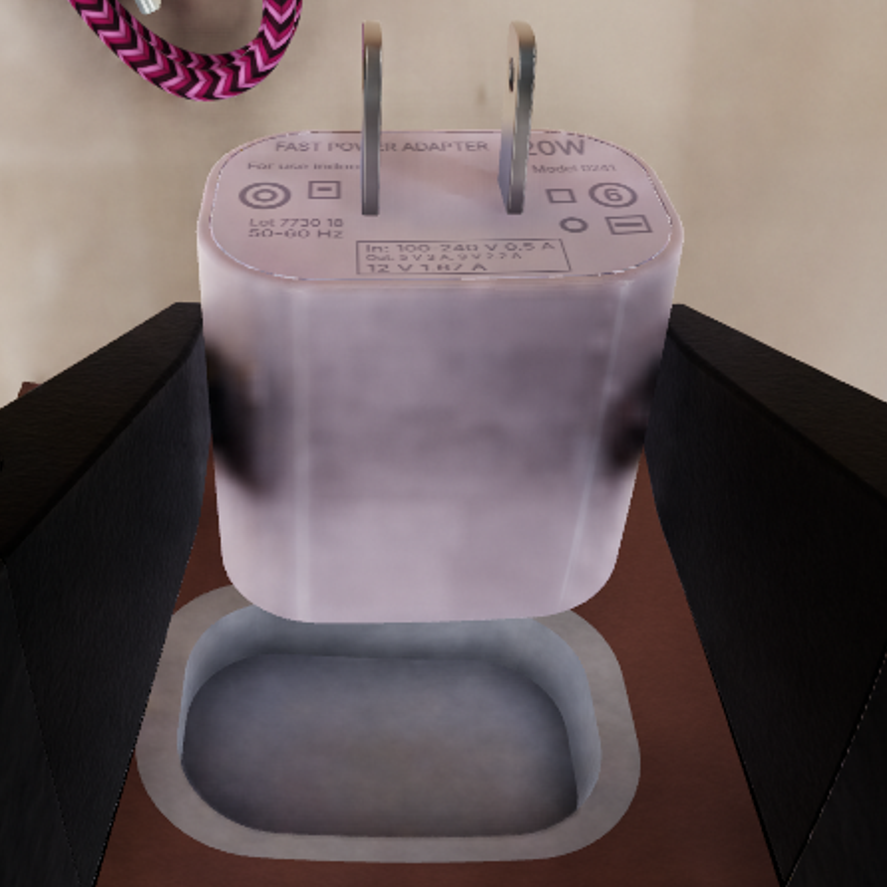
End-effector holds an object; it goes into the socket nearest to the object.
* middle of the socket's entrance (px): [391, 714]
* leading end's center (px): [419, 527]
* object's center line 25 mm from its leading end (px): [431, 355]
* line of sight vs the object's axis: 43°
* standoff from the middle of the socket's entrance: 20.7 mm
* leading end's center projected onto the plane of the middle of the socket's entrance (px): [396, 635]
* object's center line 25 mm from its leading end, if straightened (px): [451, 356]
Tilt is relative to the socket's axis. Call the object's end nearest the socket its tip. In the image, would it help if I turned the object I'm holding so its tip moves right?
No
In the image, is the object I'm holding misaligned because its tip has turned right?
Yes
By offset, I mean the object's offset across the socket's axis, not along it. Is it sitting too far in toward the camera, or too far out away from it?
Too far out away from it
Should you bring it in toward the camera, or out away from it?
In toward the camera
